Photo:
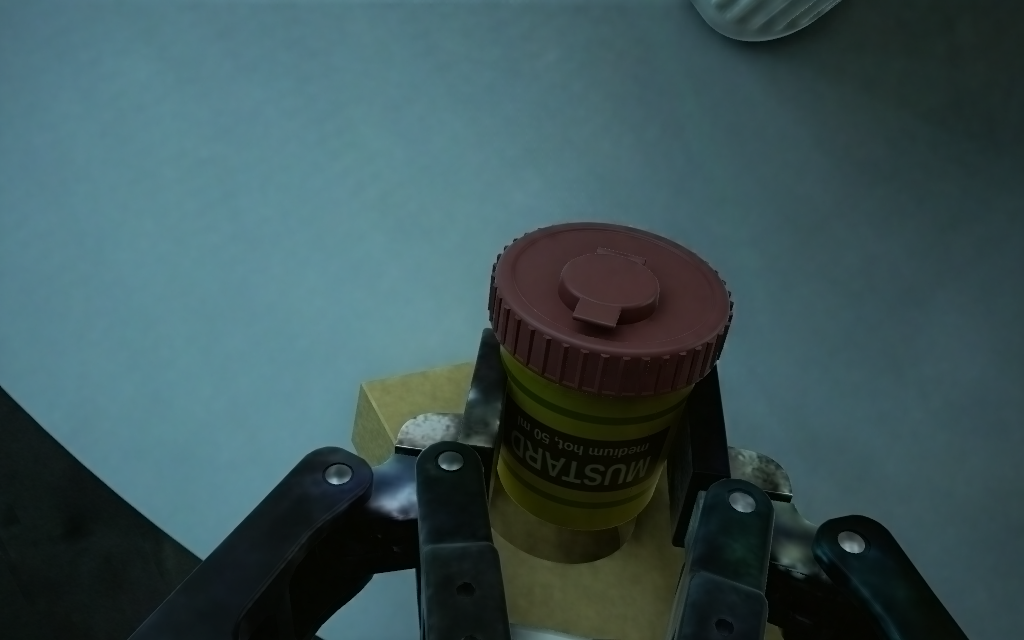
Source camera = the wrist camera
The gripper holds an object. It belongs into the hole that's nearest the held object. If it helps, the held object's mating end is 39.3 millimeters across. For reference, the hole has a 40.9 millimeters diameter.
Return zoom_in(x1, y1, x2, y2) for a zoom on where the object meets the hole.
zoom_in(330, 190, 780, 640)
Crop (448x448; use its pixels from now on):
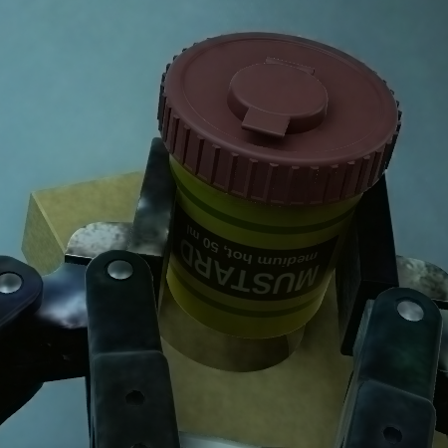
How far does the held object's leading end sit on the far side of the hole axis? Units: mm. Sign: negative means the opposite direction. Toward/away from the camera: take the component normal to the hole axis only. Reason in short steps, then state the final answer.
Leading end at x=244, y=279, hole at x=224, y=299
Gap along the axis ≈ 6.9 mm
Pushed straight in, it lands at x=236, y=297
Its miss has a component of 7.1 px away from the camera
Scale that way ≈ 3.04 px/mm
Offset = 7.1 / 3.04 = 2.3 mm
Answer: 2.3
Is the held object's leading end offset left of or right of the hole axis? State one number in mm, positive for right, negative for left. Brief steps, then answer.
Leading end at x=244, y=279, hole at x=224, y=299
Gap along the axis ≈ 6.9 mm
Pushed straight in, it lands at x=236, y=297
Its miss has a component of 10.5 px right
Scale that way ≈ 4.16 px/mm
Offset = 10.5 / 4.16 = 2.5 mm
Answer: 2.5
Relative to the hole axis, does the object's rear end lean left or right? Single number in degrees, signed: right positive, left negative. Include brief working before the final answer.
Leading end at x=244, y=279
50 mm back along its center line: x=278, y=107
If it were straight, that would be at x=310, y=117
The difference has a component of 33.7 px left
At about 4.93 px/mm, that's 33.7 / 4.93 = 6.8 mm
Its rear end leans asin(6.8 / 50) = 8° that way, so its leading end points right
Answer: -8
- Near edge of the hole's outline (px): x=198, y=362
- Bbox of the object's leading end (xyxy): [165, 225, 322, 341]
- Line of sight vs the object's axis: 45 deg
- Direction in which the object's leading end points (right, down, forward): [-0.10, 0.80, 0.59]
